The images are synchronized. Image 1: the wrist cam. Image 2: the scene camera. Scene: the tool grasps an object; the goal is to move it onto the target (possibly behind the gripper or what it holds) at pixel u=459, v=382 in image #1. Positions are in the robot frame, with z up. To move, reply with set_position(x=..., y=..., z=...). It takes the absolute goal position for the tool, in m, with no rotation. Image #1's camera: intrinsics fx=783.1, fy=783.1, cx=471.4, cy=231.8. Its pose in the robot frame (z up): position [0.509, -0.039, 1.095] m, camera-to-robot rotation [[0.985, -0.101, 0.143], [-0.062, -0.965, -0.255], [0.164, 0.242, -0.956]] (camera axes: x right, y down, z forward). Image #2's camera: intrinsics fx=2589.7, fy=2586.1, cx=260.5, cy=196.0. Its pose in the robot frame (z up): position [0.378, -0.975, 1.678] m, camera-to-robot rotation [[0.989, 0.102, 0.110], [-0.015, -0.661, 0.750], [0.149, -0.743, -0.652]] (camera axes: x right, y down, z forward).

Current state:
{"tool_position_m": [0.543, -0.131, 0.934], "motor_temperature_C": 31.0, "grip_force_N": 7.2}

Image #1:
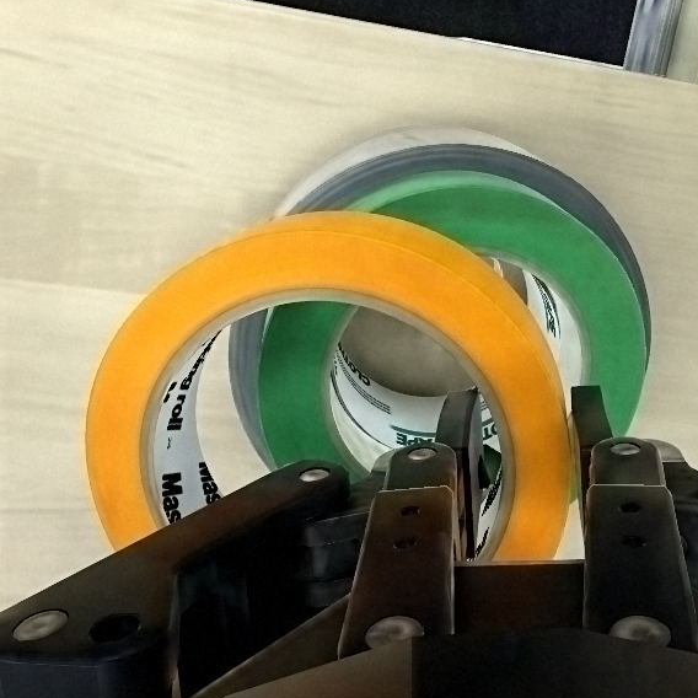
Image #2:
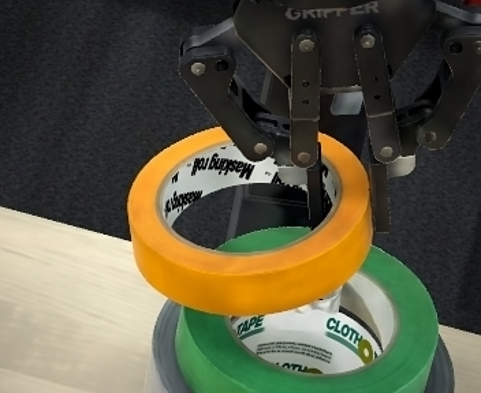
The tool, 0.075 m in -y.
set_position(x=0.543, y=-0.206, z=0.934)
